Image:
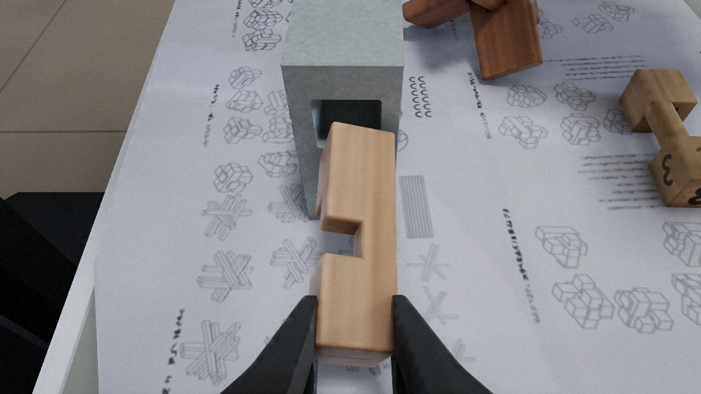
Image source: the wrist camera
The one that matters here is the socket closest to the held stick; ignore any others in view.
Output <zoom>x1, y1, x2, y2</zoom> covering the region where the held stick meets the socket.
<zoom>200, 44, 550, 394</zoom>
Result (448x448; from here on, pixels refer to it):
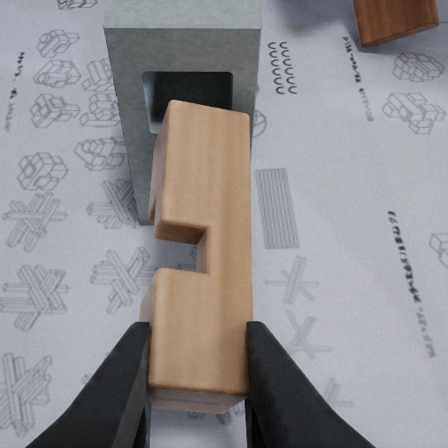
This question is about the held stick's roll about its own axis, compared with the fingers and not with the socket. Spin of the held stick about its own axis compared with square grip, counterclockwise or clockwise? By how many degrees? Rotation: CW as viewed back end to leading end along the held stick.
Clockwise, 14°
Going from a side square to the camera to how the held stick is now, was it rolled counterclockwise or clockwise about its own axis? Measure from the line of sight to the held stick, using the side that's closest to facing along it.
Clockwise
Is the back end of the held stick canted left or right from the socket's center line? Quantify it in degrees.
Right, 1°
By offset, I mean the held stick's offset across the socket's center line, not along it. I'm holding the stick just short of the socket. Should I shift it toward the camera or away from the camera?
I should shift it toward the camera.
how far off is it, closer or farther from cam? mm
farther, 4 mm
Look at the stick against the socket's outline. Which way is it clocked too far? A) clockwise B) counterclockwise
A
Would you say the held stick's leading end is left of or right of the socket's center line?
Right
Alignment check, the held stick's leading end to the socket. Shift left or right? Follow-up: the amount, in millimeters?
Left, 3 mm
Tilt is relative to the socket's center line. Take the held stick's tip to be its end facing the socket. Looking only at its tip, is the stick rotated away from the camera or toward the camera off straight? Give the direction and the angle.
Toward the camera, 5°
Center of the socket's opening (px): (188, 104)
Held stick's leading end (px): (200, 129)
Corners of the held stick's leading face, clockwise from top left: (169, 96), (251, 112), (226, 157), (153, 144)
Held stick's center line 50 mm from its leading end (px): (192, 336)
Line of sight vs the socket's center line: 45°
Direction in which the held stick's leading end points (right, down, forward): [0.04, -0.85, 0.52]
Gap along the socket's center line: 4 mm
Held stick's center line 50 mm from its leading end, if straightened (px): (190, 328)
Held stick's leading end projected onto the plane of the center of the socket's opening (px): (200, 116)
